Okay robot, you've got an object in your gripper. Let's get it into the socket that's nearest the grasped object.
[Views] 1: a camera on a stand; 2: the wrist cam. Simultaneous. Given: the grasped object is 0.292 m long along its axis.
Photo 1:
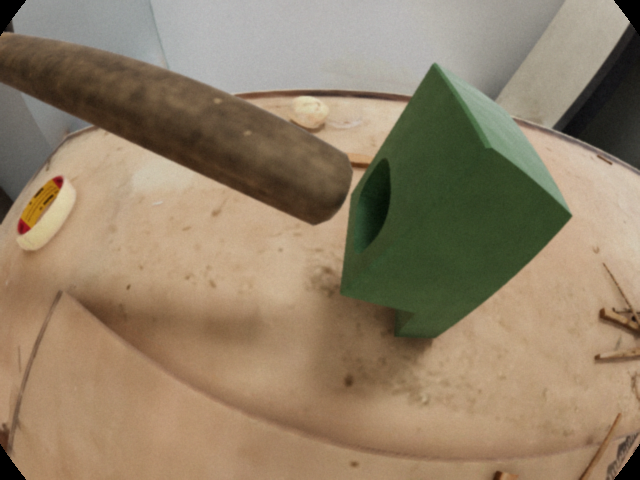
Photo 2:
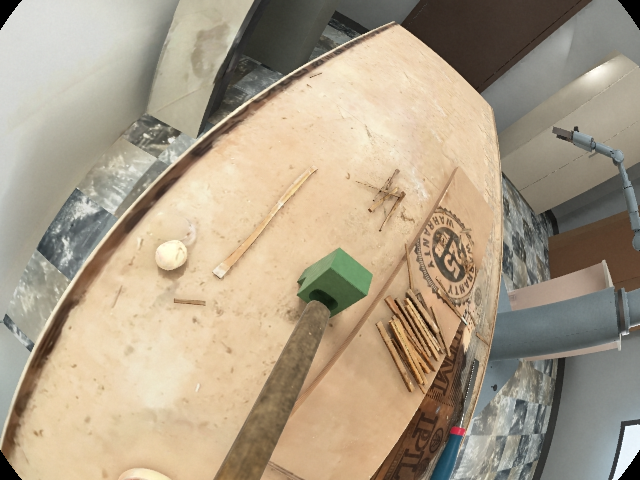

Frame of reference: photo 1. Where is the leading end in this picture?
(339, 193)
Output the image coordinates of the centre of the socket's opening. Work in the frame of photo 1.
(370, 204)
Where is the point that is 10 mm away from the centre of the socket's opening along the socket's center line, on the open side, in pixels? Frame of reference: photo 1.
(340, 193)
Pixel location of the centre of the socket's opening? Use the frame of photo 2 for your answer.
(323, 300)
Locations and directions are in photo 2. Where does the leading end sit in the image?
(319, 307)
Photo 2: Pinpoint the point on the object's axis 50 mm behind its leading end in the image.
(302, 344)
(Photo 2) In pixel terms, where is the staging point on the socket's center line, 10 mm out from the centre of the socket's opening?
(319, 307)
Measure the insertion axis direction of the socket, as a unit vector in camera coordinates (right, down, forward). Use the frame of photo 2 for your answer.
[0.33, -0.56, 0.76]
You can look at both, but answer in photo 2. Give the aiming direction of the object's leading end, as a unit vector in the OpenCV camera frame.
[0.28, -0.44, 0.86]
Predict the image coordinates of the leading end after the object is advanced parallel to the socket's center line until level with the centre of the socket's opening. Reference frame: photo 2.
(322, 300)
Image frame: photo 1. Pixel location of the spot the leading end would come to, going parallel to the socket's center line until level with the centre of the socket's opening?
(370, 204)
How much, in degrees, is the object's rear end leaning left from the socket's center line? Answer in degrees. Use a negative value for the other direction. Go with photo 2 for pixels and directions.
0
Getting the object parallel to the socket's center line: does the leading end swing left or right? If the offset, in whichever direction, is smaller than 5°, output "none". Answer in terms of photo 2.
none
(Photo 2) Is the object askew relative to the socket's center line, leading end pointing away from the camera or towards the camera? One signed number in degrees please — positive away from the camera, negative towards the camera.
9
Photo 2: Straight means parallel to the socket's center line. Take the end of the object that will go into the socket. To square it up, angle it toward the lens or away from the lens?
Toward the lens
